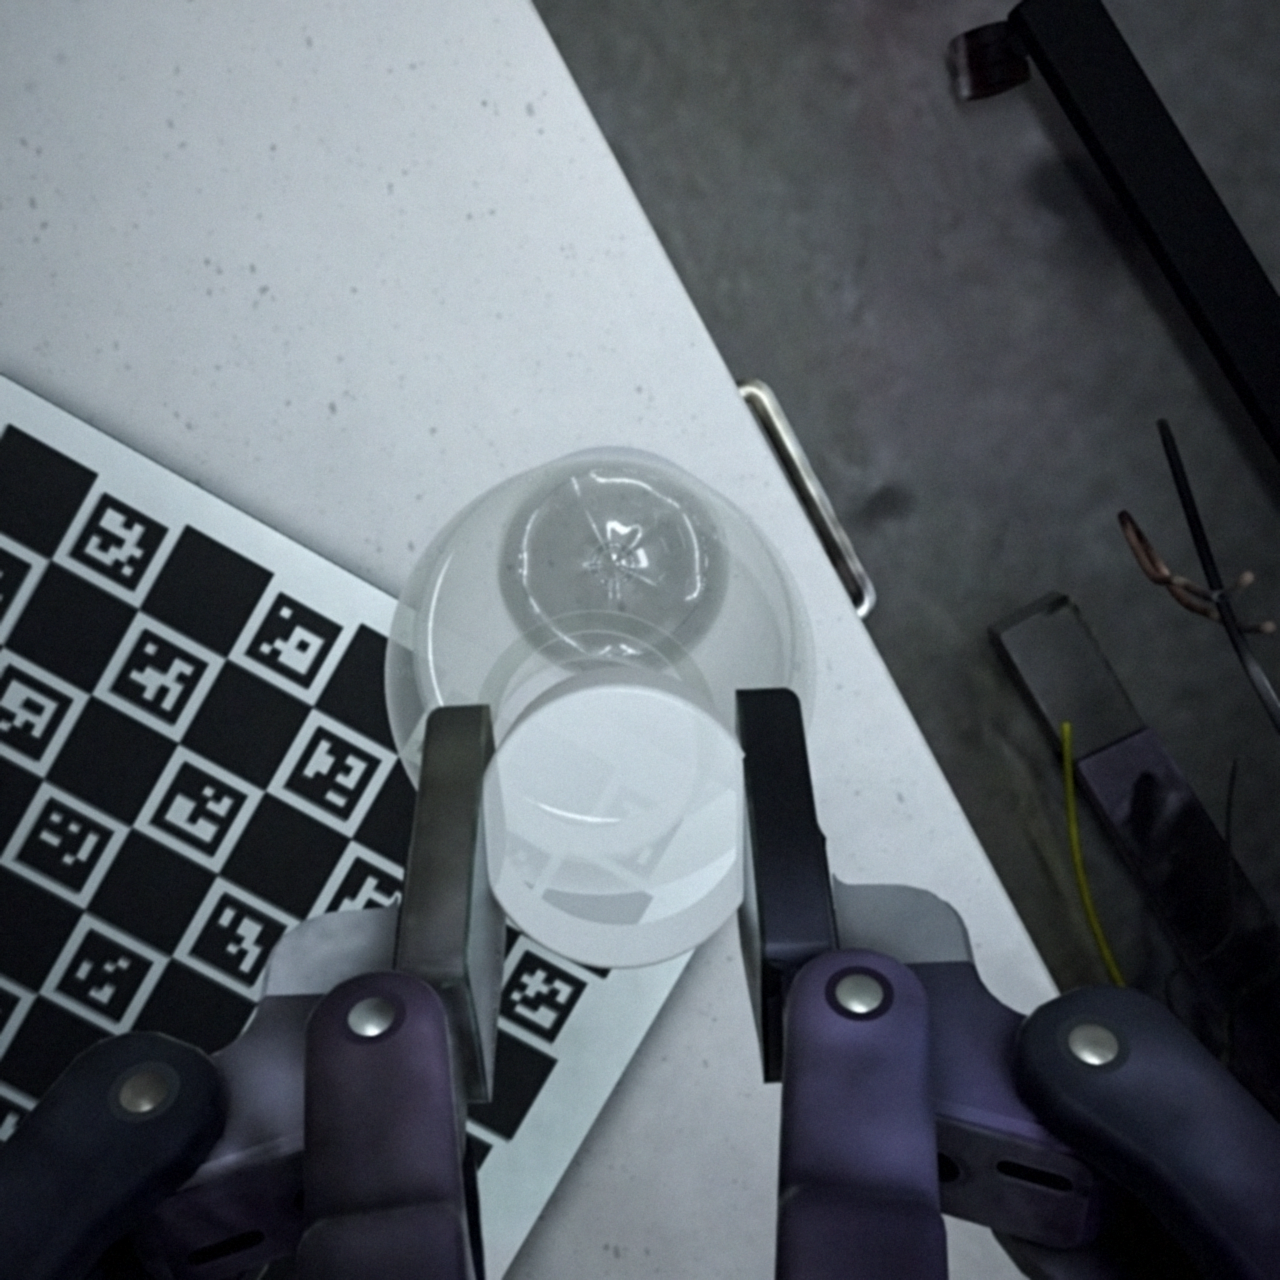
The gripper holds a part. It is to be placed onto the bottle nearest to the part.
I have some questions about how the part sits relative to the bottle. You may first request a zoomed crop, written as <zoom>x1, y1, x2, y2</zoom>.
<zoom>370, 480, 880, 990</zoom>
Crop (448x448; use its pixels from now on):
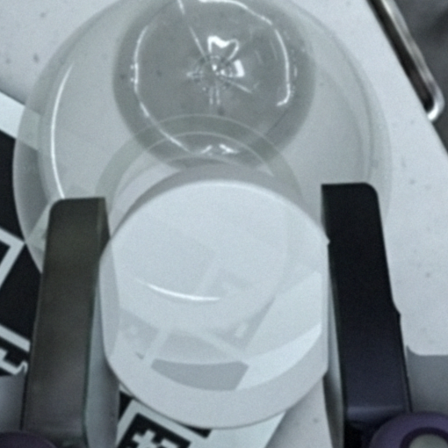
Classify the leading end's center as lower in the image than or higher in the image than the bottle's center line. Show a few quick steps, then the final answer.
Leading end at (220,278), bottle at (198,223)
Gap along the axis ≈ 32.7 mm
Pushed straight on, it lands at (221,227)
Its miss has a component of 4.1 px toward the bottom of the picture
Scale that way ≈ 6.44 px/mm
Offset = 4.1 / 6.44 = 0.6 mm
Answer: lower
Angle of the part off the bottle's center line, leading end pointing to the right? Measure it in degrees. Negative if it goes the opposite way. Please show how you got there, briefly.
Leading end at (220,278)
10 mm back along its center line: (219,293)
If it were straight, that would be at (220,297)
The difference has a component of 0.5 px to the left
At about 8.25 px/mm, that's 0.5 / 8.25 = 0.1 mm
Its rear end leans asin(0.1 / 10) = 1° that way, so its leading end points to the right
Answer: 1
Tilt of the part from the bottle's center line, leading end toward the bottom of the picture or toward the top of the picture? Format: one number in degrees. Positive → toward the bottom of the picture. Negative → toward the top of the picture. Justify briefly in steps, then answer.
Leading end at (220,278)
10 mm back along its center line: (219,293)
If it were straight, that would be at (220,297)
The difference has a component of 4.3 px toward the top of the picture
At about 8.05 px/mm, that's 4.3 / 8.05 = 0.5 mm
Its rear end leans asin(0.5 / 10) = 3° that way, so its leading end points toward the bottom of the picture
Answer: 3
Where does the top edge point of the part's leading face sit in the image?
(220,163)
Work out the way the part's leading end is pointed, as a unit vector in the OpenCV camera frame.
[0.00, -0.08, 1.00]
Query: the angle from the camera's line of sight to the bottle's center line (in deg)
11
